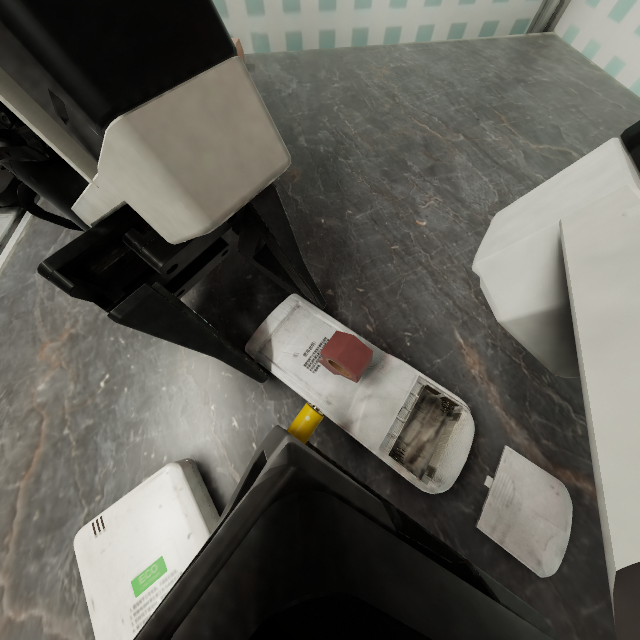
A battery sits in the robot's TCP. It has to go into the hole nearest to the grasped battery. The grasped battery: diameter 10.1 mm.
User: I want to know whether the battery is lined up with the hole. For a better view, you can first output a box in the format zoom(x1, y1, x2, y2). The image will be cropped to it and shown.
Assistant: zoom(260, 330, 400, 470)
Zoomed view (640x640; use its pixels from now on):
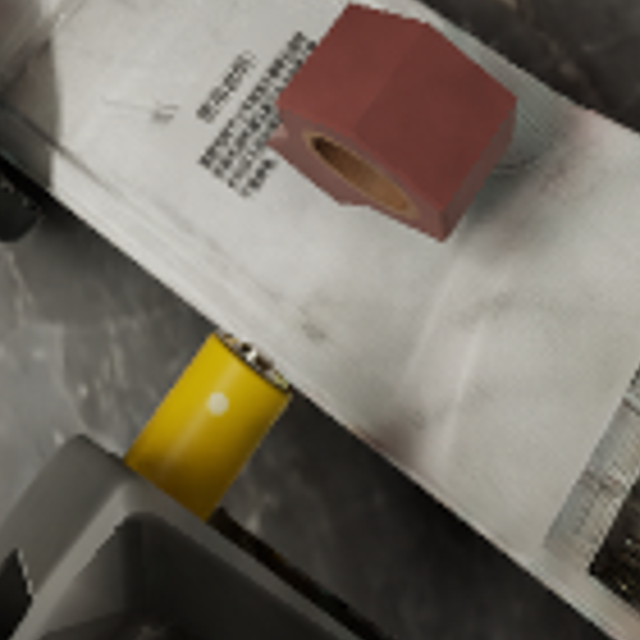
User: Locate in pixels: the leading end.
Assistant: x=261, y=350
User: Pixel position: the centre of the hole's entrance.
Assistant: x=359, y=174
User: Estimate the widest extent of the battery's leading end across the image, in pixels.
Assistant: 101 px
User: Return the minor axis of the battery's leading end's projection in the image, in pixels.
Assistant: 13 px
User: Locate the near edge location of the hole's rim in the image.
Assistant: x=366, y=163
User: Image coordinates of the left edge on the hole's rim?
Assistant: x=310, y=139
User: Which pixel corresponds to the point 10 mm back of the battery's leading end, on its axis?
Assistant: x=201, y=436
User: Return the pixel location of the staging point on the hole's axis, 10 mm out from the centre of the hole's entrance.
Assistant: x=307, y=249
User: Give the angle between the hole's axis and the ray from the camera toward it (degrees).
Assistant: 78.2°
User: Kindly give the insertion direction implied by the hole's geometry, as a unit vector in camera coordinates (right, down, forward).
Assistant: [0.59, -0.74, 0.32]
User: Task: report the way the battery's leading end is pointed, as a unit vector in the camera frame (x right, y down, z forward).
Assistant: [0.60, -0.78, 0.17]
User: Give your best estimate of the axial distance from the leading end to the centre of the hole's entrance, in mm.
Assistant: 21.4 mm
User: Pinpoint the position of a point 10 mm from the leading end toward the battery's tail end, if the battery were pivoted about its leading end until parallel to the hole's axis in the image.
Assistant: x=201, y=439
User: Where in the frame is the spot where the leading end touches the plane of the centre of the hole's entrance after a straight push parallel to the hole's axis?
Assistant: x=379, y=179
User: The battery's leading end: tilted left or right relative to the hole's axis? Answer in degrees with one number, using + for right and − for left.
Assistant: 0.7
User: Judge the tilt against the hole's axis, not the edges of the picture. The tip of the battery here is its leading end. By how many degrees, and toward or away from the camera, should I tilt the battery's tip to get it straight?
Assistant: 8.7 degrees, away from the camera.
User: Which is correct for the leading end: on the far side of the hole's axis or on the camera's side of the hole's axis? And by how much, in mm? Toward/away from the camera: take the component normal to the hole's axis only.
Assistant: Can't tell exactly from this view: probably between 13.0 mm to the camera's side and 2.0 mm to the camera's side. A closer look or another angle would help.
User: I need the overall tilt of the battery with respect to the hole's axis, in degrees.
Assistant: 8.8°
